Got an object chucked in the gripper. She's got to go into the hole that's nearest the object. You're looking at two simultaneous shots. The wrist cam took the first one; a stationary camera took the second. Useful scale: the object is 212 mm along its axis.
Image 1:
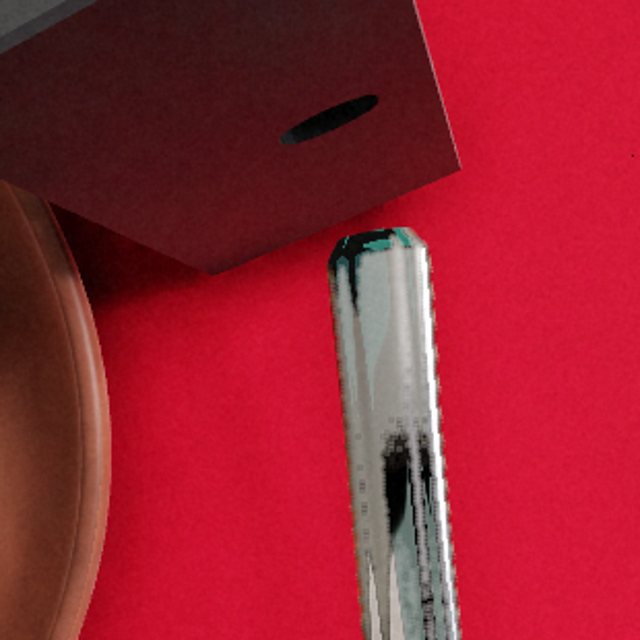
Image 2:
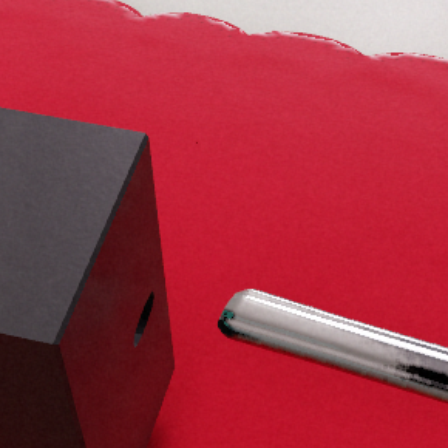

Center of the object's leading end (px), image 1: [375, 236]
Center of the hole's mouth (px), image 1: [328, 120]
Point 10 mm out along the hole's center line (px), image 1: [358, 207]
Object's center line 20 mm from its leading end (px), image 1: [390, 431]
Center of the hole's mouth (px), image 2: [144, 318]
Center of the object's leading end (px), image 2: [228, 309]
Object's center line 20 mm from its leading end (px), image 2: [334, 342]
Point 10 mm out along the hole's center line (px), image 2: [198, 330]
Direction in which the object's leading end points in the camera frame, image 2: [-0.87, -0.27, 0.42]
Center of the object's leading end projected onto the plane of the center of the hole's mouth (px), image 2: [143, 292]
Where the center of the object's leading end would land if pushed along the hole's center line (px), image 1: [326, 92]

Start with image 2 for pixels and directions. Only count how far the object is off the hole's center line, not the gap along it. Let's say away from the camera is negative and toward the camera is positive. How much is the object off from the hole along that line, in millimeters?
+4.2 mm

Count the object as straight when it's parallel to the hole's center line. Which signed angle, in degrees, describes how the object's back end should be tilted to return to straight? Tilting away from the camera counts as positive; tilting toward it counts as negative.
+15°

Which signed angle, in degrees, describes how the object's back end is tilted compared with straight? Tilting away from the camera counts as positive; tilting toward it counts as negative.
-15°

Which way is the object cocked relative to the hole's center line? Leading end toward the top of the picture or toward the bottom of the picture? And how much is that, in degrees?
6° up

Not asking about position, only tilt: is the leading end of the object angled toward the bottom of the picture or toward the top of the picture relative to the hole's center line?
Up

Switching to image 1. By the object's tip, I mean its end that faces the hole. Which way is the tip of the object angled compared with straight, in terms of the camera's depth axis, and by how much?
Away from the camera, 8°

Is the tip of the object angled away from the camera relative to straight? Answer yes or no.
yes
